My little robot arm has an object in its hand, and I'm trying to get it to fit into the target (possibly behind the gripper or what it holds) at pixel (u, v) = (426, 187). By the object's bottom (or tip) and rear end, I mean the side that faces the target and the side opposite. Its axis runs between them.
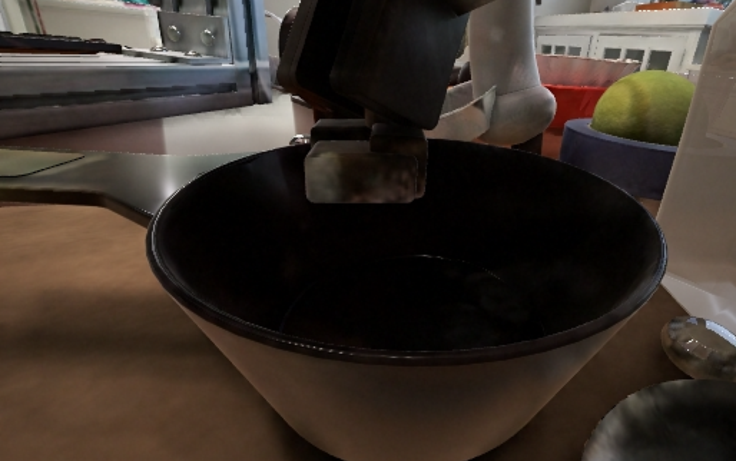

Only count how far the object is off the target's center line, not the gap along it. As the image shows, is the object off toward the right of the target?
No

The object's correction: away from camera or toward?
Toward the camera.

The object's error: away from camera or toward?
Away from the camera.

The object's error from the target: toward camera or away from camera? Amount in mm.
Away from camera, 9.1 mm.
